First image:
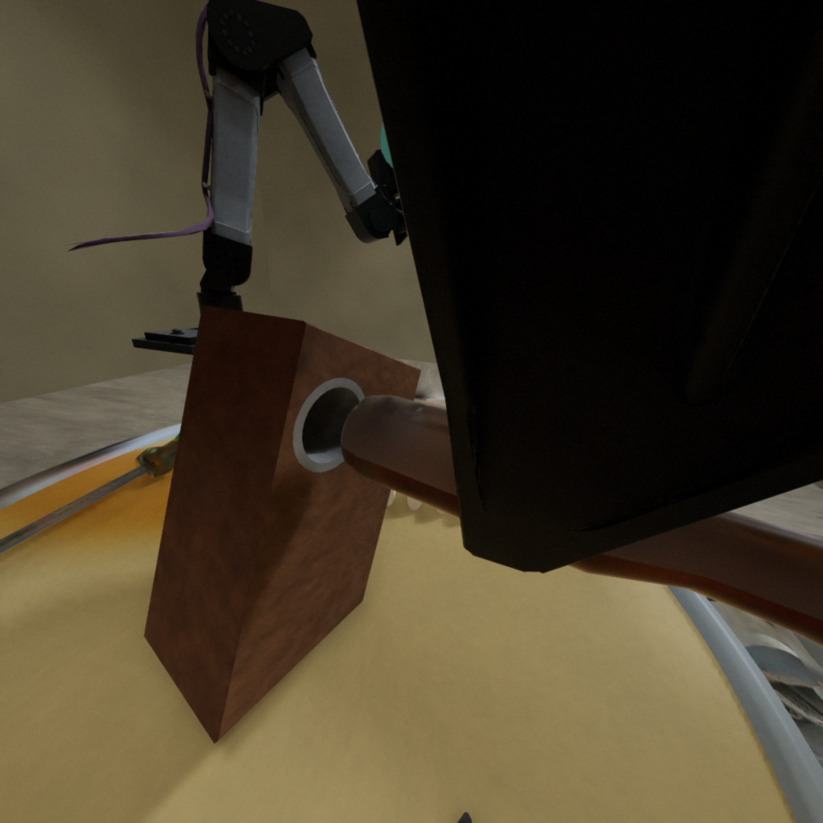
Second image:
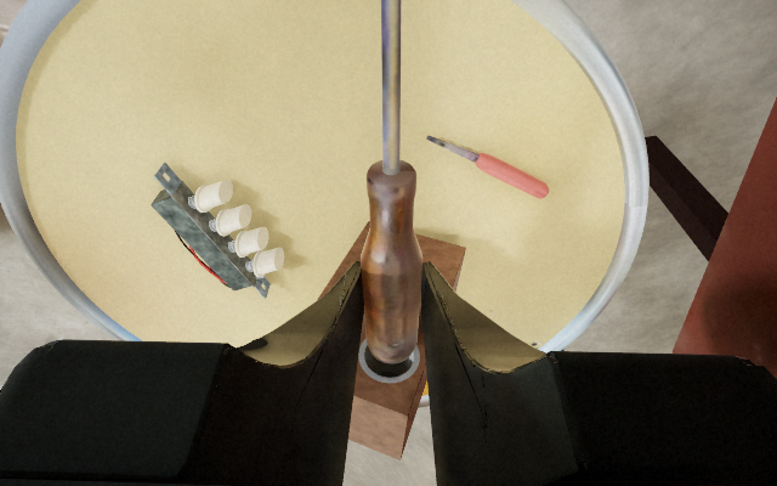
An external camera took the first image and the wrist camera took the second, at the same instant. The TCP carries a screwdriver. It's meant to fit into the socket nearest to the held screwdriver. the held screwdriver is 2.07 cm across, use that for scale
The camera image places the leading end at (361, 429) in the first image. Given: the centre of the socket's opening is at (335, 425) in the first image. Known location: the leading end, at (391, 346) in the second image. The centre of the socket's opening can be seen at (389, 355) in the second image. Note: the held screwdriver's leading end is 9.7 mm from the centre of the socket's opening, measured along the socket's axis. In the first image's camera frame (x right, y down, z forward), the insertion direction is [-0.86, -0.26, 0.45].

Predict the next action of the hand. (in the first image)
Tilt the screwdriver's tail end 3 degrees closer to the camera, pivoting on its leading end. Move the screwdriver 1.4 mm down in the image and 1.7 mm farther from the camera. Then push it straight in.
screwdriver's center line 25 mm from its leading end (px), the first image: (455, 462)
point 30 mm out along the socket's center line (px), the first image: (433, 463)
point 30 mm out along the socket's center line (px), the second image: (393, 311)
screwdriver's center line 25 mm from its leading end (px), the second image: (391, 307)
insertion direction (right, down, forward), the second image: [-0.05, 0.74, 0.67]
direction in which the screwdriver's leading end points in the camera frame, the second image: [0.01, 0.75, 0.67]
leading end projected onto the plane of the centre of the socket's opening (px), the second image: (390, 359)
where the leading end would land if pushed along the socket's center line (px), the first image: (333, 419)
